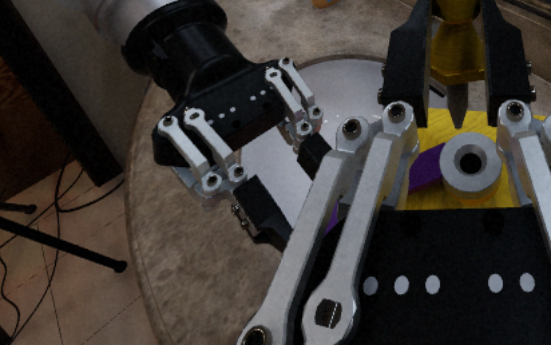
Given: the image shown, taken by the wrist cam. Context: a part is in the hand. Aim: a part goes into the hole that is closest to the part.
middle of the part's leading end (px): [458, 126]
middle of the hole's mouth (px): [470, 159]
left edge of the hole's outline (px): [455, 160]
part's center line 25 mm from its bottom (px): [457, 79]
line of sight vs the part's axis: 51°
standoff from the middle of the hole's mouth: 15.5 mm
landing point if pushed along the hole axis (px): [459, 147]
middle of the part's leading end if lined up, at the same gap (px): [469, 138]

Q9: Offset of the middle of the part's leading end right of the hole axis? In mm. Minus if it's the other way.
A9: -5.2

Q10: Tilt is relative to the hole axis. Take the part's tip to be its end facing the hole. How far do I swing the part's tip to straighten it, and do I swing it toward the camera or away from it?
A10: 13°, away from the camera

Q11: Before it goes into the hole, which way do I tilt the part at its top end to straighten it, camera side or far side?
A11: Camera side

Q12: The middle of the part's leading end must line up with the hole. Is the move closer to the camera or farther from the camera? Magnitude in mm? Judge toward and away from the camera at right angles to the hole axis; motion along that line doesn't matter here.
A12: 6.4 mm closer

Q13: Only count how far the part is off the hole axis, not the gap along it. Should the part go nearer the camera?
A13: Yes
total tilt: 13°
